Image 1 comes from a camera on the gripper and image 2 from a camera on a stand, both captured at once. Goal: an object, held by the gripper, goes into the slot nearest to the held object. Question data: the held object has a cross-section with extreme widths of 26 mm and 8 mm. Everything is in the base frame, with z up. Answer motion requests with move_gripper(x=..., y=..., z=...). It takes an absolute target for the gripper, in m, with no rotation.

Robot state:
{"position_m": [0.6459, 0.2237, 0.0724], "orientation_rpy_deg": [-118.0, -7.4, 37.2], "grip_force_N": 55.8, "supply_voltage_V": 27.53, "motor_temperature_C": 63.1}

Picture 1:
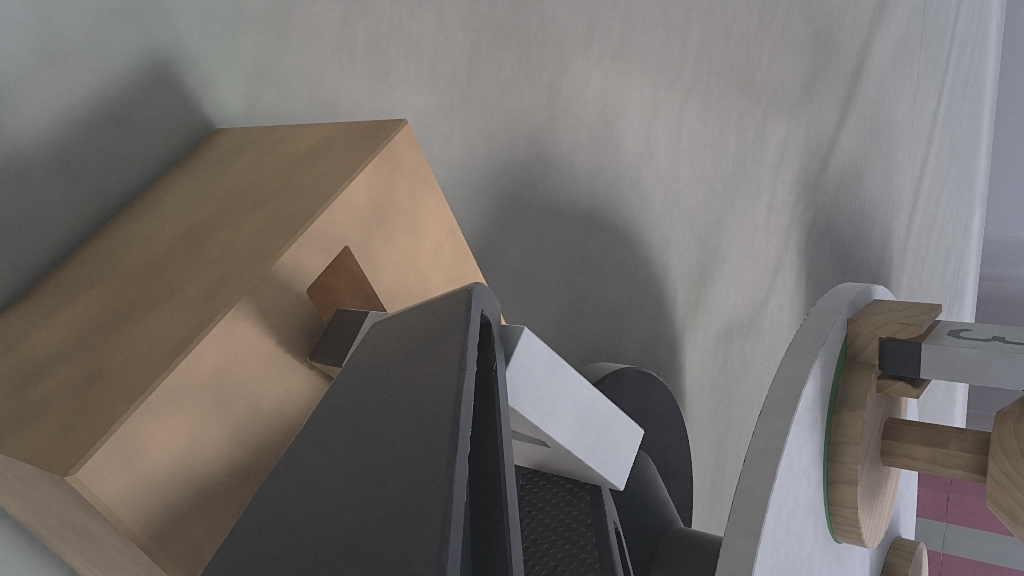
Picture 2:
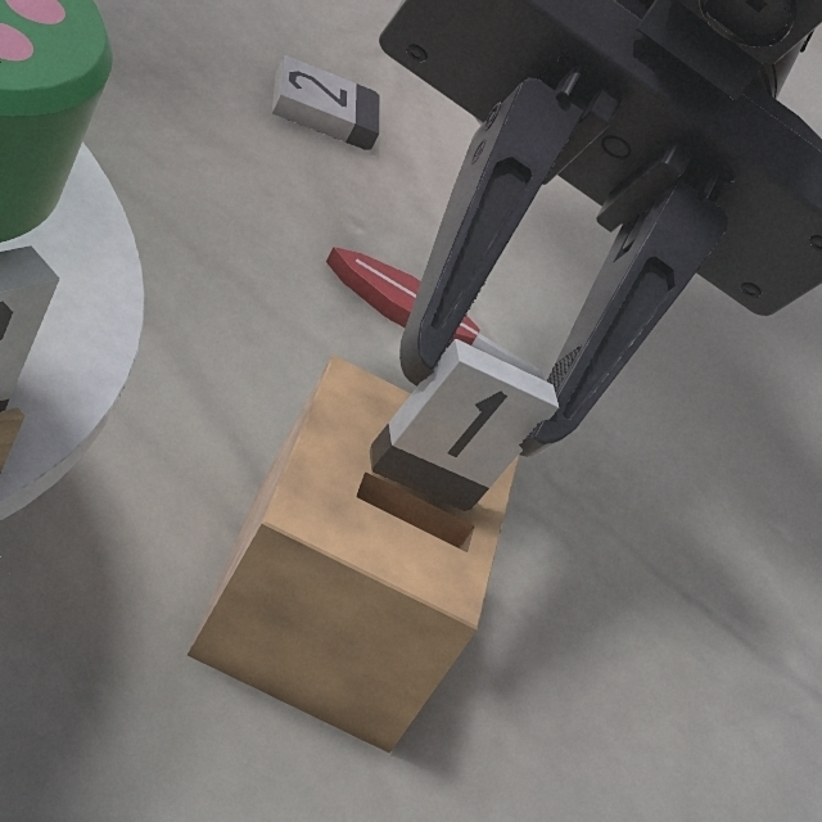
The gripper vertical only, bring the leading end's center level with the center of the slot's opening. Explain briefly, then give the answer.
Now at [0.6459, 0.2237, 0.0724]
Move by [0.0000, 0.0000, -0.0039]
x: 0.6459 + 0.0000 = 0.6459
y: 0.2237 + 0.0000 = 0.2237
z: 0.0724 - 0.0039 = 0.0685
Answer: move_gripper(x=0.6459, y=0.2237, z=0.0685)
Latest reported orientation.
[-118.0, -7.4, 37.2]
